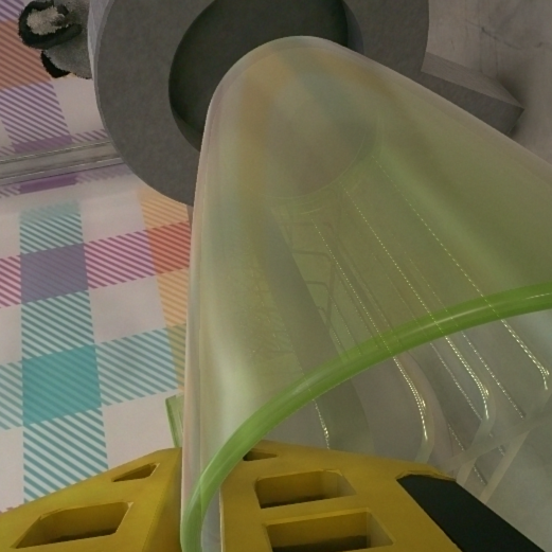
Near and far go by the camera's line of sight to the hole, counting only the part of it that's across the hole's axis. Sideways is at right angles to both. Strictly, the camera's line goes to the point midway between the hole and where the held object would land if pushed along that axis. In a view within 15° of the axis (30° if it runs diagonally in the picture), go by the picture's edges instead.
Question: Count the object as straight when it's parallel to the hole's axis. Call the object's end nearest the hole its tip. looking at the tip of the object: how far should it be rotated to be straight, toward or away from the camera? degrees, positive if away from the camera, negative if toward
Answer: -14°
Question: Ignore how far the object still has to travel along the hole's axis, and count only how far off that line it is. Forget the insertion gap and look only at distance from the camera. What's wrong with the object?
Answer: Too far from the camera.
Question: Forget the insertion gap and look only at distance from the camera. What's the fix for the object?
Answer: Move it toward the camera.
